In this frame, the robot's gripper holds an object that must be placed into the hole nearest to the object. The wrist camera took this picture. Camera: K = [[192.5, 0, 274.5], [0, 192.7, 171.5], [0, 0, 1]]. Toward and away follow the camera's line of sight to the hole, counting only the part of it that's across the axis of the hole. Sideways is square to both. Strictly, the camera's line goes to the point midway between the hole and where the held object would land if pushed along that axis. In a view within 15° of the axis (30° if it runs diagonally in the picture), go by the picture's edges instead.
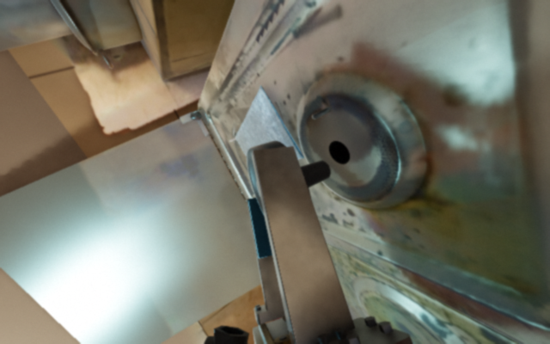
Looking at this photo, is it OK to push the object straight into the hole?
No. Tilt the object's back end 11° down in the image, pivoting on its leading end. Move the object 5 mm up in the image. Then guide it straight in.
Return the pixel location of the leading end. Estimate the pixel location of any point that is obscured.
x=325, y=169
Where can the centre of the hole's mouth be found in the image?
x=338, y=152
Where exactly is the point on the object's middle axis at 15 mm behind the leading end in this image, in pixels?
x=309, y=175
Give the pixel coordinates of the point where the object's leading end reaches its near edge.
x=329, y=166
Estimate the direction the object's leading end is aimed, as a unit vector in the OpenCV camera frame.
[0.89, -0.32, 0.33]
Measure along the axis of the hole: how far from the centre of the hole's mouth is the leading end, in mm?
22 mm
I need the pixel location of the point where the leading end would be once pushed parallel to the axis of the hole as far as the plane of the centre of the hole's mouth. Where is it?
x=343, y=156
